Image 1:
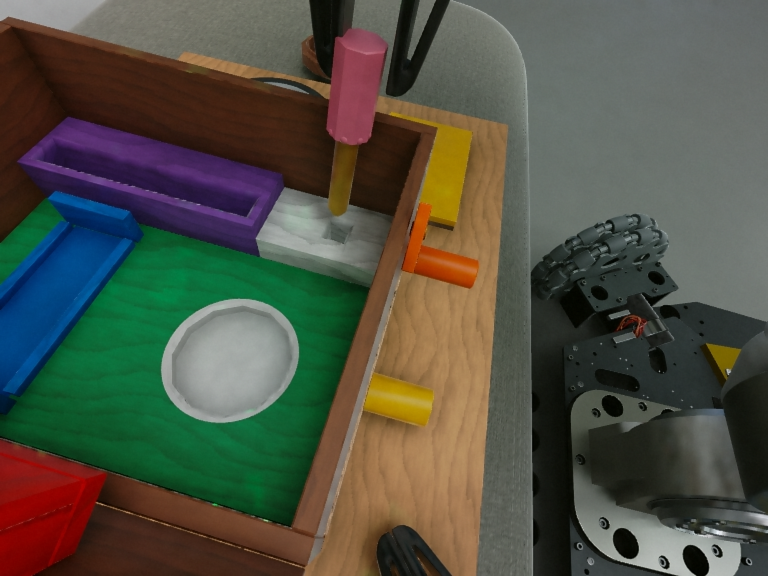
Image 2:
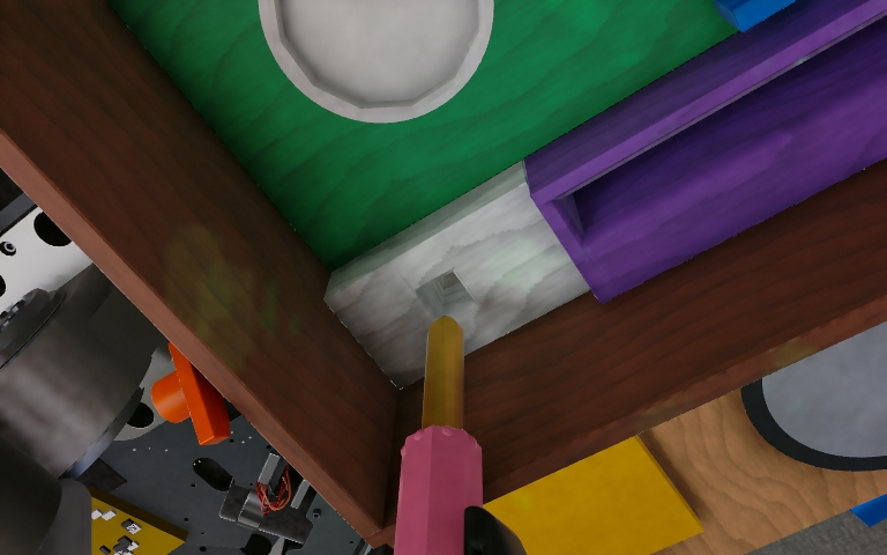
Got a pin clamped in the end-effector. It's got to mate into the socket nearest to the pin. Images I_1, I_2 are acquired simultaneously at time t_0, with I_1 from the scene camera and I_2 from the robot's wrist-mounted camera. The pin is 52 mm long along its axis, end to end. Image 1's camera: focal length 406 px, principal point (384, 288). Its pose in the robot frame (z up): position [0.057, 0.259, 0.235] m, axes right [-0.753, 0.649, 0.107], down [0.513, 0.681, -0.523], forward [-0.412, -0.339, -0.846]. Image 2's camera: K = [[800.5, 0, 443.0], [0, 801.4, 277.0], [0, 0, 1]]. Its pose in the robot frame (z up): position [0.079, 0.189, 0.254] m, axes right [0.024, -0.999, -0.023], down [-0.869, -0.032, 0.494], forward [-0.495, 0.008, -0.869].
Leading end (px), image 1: (336, 213)
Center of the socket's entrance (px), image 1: (337, 230)
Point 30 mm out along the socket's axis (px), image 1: (338, 160)
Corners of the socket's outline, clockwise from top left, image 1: (329, 218), (352, 224), (345, 243), (321, 236)
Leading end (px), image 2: (446, 321)
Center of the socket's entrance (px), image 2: (447, 297)
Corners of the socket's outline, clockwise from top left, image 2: (416, 291), (453, 270), (478, 303), (441, 323)
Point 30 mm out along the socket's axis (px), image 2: (443, 399)
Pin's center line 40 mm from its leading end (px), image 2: (439, 512)
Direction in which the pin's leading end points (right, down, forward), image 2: [0.02, -0.60, 0.80]
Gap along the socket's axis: 8.9 mm
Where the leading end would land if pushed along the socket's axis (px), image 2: (447, 295)
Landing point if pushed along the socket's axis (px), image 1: (336, 231)
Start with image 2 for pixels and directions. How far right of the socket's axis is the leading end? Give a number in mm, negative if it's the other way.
-0.1
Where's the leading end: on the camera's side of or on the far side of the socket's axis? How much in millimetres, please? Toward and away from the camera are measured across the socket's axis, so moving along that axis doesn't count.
Camera's side, 0.3 mm
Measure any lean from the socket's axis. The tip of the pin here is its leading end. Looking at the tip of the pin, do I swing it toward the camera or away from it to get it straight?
Away
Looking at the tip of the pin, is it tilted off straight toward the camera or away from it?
Toward
